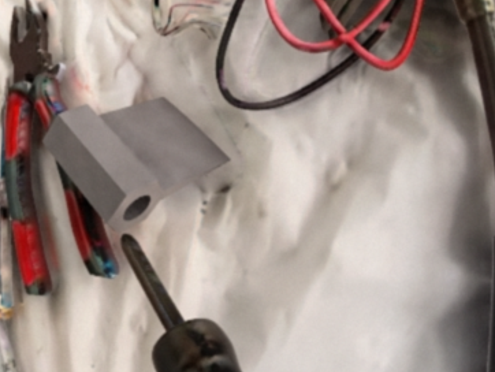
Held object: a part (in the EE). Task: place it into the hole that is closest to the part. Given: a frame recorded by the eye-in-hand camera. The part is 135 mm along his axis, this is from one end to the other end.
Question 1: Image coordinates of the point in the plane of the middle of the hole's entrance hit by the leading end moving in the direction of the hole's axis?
(115, 224)
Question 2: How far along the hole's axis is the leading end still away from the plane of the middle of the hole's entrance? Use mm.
5.1 mm
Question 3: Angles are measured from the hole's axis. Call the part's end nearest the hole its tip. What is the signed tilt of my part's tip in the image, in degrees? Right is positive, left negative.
7°
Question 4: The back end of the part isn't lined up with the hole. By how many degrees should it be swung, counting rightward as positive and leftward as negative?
+7°
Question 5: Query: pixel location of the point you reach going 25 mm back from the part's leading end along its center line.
(149, 282)
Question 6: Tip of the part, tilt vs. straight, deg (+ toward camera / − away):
-27°
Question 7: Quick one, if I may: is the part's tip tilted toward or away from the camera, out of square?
Away
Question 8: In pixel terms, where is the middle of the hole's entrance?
(137, 208)
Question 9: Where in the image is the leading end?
(123, 234)
